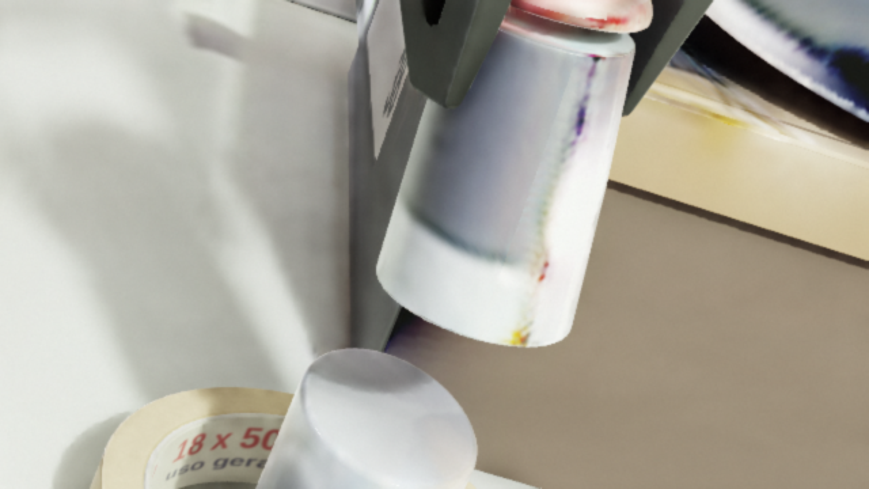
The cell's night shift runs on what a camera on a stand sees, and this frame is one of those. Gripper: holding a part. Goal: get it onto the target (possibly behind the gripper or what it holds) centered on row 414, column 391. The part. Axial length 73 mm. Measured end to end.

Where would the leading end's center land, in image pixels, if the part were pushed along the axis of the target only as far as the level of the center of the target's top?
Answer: [408, 440]

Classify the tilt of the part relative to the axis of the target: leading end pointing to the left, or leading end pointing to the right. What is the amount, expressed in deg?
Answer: 8.7° right

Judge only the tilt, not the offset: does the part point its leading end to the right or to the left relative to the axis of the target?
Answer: right

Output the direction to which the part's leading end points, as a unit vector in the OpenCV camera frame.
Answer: [-0.24, 0.92, 0.31]

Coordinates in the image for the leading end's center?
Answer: [473, 296]

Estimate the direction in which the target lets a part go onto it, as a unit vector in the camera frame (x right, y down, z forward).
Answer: [-0.36, 0.81, 0.46]

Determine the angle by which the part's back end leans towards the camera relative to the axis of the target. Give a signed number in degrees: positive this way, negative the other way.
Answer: -9.2

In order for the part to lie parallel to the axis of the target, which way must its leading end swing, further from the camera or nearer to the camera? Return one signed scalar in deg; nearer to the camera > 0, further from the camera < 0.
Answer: -9.2

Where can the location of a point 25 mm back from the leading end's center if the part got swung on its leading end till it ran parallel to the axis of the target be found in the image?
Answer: [519, 194]

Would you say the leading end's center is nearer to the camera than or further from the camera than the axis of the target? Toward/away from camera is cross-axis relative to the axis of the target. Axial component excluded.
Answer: nearer

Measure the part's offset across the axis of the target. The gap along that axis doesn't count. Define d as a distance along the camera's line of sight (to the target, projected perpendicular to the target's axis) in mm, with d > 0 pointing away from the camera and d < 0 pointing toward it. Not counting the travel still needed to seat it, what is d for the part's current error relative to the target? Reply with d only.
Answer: -6.5

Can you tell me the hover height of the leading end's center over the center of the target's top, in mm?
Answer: 36.7

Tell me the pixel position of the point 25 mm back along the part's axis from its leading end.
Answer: [504, 180]
